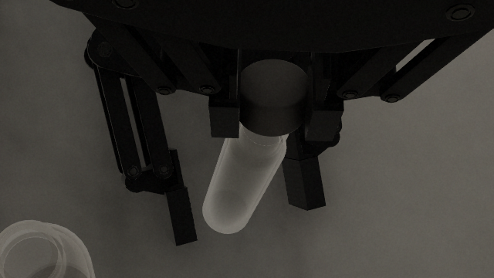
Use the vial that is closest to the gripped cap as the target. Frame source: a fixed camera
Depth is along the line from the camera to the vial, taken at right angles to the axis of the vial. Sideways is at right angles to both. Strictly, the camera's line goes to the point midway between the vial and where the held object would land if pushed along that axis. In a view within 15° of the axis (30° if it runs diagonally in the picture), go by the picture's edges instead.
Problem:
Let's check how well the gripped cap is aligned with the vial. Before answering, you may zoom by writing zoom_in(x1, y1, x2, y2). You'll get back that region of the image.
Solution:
zoom_in(200, 50, 340, 190)
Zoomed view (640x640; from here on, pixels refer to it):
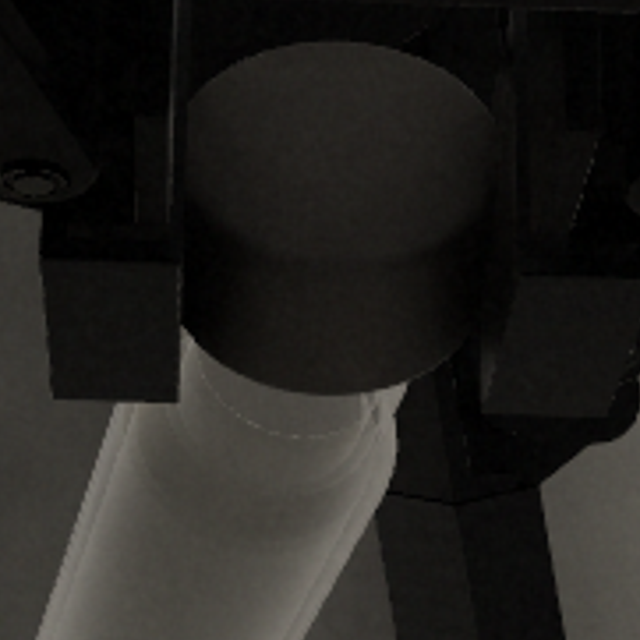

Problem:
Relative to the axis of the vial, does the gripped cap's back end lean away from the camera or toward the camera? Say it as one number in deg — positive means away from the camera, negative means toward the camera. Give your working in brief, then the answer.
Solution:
Leading end at [326, 283]
10 mm back along its center line: [335, 170]
If it were straight, that would be at [364, 202]
The difference has a component of 21.2 px away from the camera
At about 13.51 px/mm, that's 21.2 / 13.51 = 1.6 mm
Its back end leans asin(1.6 / 10) = 9° that way, so its leading end points toward the camera
So: 9

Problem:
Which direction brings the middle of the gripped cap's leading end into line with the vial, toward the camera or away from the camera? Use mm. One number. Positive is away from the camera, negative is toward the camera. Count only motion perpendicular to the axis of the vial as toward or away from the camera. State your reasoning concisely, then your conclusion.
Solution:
Leading end at [326, 283], vial at [300, 334]
Gap along the axis ≈ 10.3 mm
Pushed straight on, it lands at [291, 358]
Its miss has a component of 25.7 px toward the camera
Scale that way ≈ 12.65 px/mm
Offset = 25.7 / 12.65 = 2.0 mm
So: 2.0

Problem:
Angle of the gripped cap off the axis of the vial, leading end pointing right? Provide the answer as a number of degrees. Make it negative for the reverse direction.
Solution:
14

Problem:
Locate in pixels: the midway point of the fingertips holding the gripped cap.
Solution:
[328, 279]

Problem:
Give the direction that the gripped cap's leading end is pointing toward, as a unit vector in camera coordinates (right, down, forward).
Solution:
[-0.02, 0.66, 0.75]
